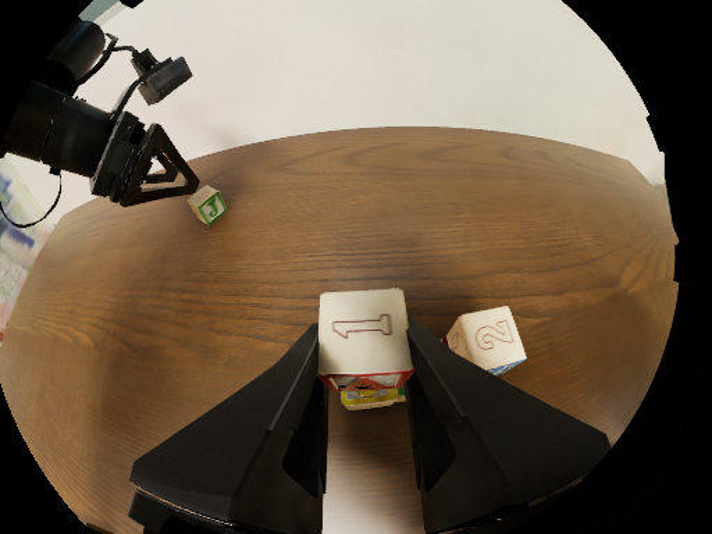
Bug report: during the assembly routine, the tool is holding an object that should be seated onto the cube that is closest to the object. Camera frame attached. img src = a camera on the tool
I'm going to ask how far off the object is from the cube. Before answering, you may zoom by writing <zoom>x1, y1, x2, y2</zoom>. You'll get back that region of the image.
<zoom>290, 280, 450, 440</zoom>
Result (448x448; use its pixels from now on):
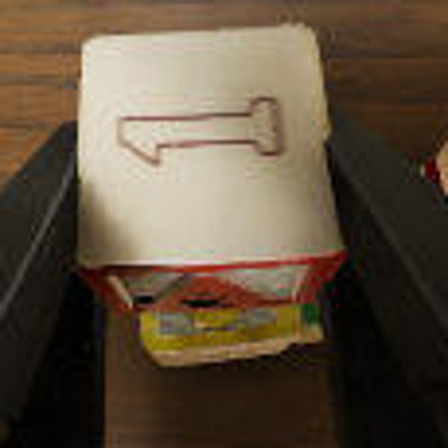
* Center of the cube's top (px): (213, 271)
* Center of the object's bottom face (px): (208, 216)
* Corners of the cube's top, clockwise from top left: (128, 207), (279, 188), (304, 335), (142, 356)
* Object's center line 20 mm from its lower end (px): (206, 169)
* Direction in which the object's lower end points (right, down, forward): [0.05, 0.61, 0.79]
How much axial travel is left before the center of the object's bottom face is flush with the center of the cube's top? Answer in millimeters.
Can't tell exactly when looking along the axis: about 22 to 38 mm. A look from the side would settle it.
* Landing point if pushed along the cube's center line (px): (212, 263)
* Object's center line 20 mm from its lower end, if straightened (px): (205, 172)
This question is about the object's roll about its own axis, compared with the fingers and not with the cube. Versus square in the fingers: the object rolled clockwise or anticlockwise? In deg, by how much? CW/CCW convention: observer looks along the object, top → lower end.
1° clockwise
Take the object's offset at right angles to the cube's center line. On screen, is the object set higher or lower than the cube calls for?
higher
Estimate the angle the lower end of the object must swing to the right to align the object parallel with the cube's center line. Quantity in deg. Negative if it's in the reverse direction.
0
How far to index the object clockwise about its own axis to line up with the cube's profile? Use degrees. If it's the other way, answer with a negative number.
-4
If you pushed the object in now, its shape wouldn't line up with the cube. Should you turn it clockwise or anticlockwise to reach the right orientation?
Turn it anticlockwise.
